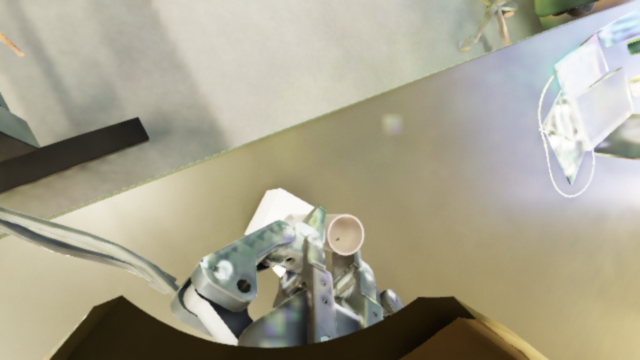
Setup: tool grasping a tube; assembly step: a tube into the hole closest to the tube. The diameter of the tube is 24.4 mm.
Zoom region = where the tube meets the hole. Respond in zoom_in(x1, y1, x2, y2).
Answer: zoom_in(250, 150, 390, 290)
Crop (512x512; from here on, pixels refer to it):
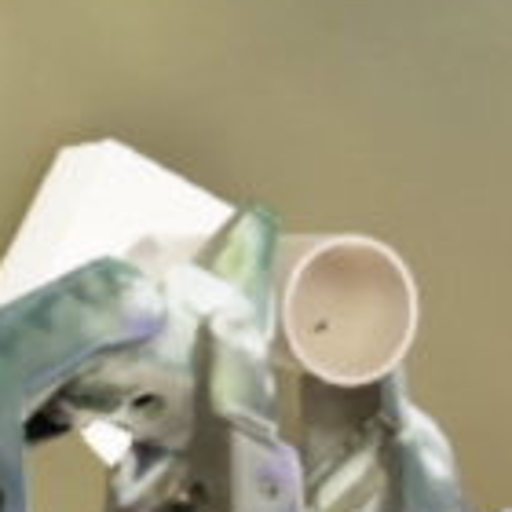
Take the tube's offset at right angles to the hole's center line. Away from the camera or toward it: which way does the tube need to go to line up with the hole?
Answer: away
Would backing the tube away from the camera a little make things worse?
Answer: No
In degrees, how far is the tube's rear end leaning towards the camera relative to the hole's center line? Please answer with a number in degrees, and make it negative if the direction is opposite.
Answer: 7
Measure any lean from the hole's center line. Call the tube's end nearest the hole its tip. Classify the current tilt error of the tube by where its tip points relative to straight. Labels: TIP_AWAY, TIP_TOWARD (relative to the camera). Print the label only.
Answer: TIP_AWAY
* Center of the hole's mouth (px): (161, 280)
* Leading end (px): (196, 284)
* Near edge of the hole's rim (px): (116, 273)
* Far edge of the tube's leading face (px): (243, 292)
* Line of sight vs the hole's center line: 22 degrees
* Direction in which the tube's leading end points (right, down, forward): [-0.34, 0.11, 0.93]
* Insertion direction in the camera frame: [-0.45, 0.09, 0.89]
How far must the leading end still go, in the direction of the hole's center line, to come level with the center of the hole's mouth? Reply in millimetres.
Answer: Hard to tell from this far: about 26 to 56 mm. A closer look would settle it.
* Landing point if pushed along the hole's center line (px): (151, 278)
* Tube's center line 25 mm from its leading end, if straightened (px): (240, 291)
